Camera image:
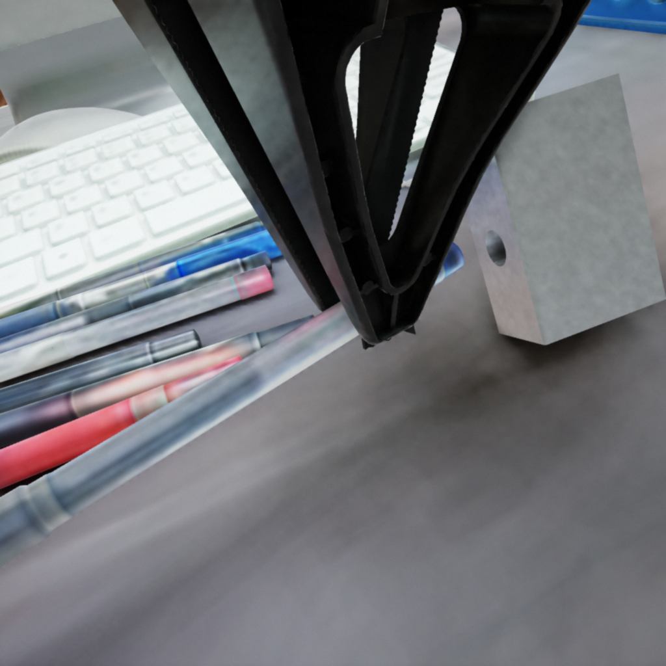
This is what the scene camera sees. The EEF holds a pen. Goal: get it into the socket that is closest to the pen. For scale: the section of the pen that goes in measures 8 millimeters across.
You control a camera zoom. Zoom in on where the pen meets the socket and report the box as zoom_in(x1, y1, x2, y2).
zoom_in(390, 170, 510, 290)
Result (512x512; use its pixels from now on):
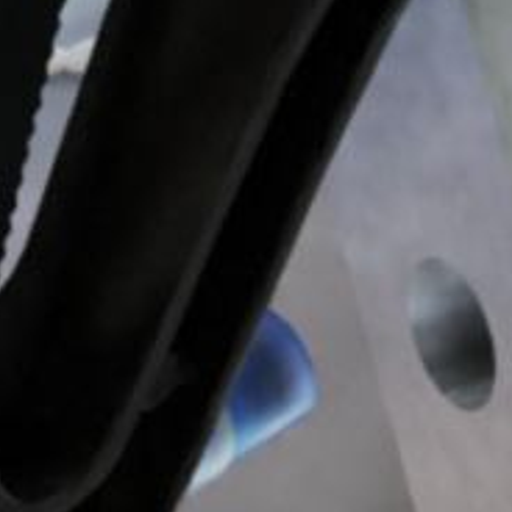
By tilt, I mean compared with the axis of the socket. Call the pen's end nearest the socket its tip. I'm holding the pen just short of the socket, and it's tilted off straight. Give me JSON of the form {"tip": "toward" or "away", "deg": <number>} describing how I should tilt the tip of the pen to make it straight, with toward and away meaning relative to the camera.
{"tip": "toward", "deg": 15}
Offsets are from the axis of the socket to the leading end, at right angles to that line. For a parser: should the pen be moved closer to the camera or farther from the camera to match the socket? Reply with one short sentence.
It should be moved farther from the camera.
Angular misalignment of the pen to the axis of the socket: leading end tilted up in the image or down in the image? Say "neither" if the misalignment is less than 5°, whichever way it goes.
up
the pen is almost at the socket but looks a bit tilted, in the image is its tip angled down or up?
its tip is angled up.
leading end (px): [271, 359]
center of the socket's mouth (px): [450, 334]
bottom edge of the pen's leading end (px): [301, 419]
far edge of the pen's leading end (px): [234, 376]
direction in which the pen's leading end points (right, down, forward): [0.79, -0.49, 0.36]
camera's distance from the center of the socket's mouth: 13.4 cm
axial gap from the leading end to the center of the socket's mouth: 11.4 mm
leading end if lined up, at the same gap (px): [271, 397]
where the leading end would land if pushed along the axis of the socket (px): [453, 296]
